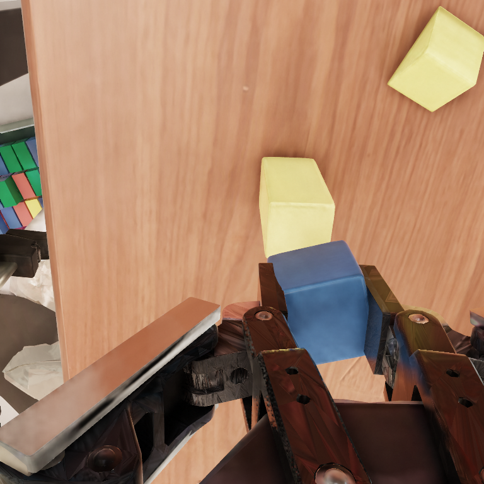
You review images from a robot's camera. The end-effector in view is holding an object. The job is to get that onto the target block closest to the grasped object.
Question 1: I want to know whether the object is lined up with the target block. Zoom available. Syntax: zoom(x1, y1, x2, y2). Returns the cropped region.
zoom(190, 160, 400, 370)
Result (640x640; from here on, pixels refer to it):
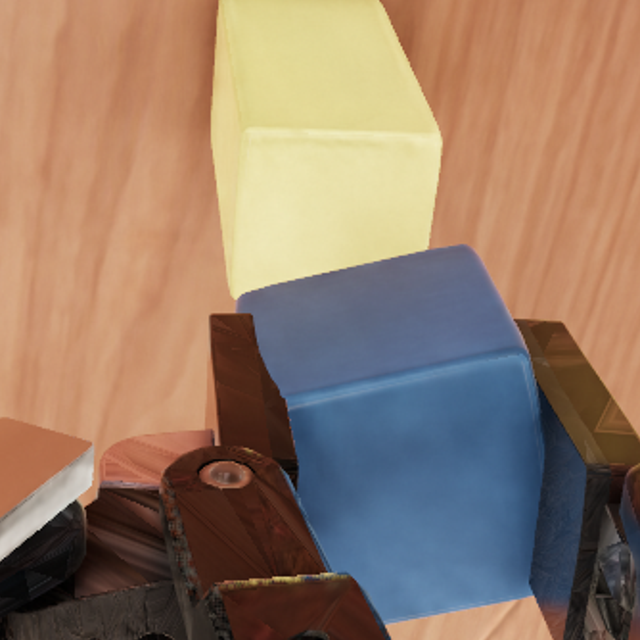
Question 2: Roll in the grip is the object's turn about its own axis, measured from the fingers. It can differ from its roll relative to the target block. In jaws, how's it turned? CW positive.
-15°
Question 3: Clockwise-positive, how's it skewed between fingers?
-15°
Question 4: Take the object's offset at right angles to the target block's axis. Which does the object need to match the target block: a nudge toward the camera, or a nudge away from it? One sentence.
It needs a nudge toward the camera.
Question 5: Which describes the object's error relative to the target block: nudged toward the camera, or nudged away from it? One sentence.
It's nudged away from the camera.
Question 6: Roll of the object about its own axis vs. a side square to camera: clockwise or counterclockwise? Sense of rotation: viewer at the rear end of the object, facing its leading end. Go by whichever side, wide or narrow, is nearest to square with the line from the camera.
Clockwise
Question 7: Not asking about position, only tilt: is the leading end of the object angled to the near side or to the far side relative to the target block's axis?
Far side
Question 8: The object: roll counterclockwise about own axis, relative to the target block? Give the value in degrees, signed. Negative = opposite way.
16
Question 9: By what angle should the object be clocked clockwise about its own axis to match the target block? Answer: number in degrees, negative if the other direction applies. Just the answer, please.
16
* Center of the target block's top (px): [334, 224]
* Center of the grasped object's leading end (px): [371, 371]
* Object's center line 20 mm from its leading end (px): [394, 453]
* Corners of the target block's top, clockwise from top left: [241, 129], [447, 135], [420, 311], [228, 307]
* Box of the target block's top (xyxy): [228, 129, 447, 311]
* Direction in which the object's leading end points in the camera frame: [0.01, -0.38, 0.93]
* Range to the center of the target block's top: 20.5 cm
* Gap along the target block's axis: 34.1 mm
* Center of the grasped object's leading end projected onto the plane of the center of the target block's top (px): [337, 238]
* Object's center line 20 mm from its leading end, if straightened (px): [398, 472]
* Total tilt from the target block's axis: 8°
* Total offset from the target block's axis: 2.4 mm
